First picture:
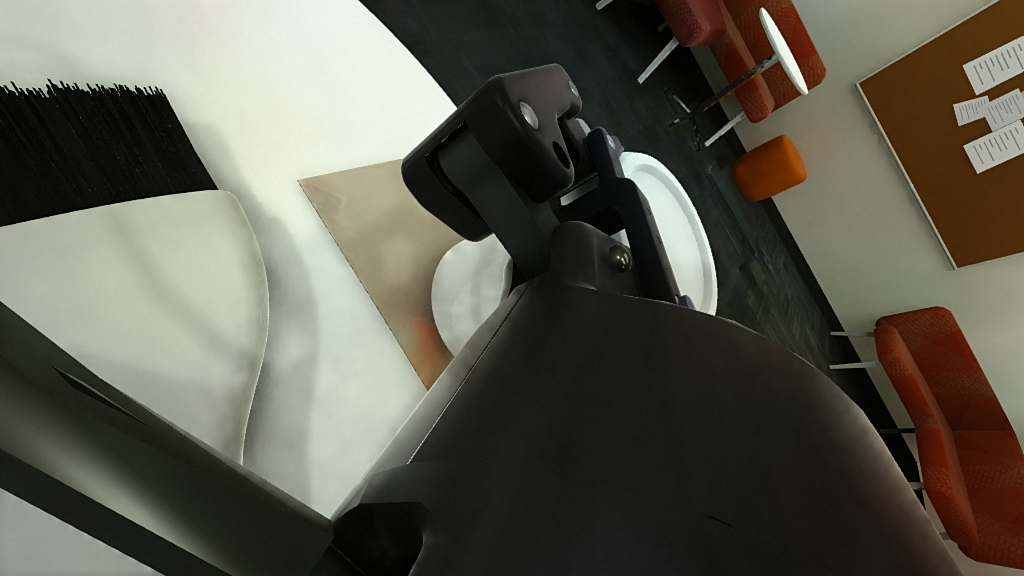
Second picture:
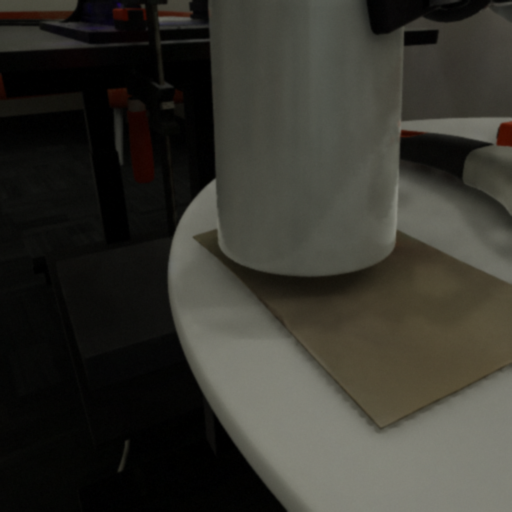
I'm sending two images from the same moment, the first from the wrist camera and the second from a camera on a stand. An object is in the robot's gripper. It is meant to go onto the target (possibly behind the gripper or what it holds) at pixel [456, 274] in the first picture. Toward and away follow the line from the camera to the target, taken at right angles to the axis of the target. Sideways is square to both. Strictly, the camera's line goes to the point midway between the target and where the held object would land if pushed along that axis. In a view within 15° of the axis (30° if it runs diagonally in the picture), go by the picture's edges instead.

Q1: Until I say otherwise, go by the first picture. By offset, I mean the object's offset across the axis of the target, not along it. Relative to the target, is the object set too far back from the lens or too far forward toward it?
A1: Too far back from the lens, 8.3 mm.

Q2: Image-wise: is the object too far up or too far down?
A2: Too far down

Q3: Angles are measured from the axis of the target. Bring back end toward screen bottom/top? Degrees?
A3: Toward screen top, 3°
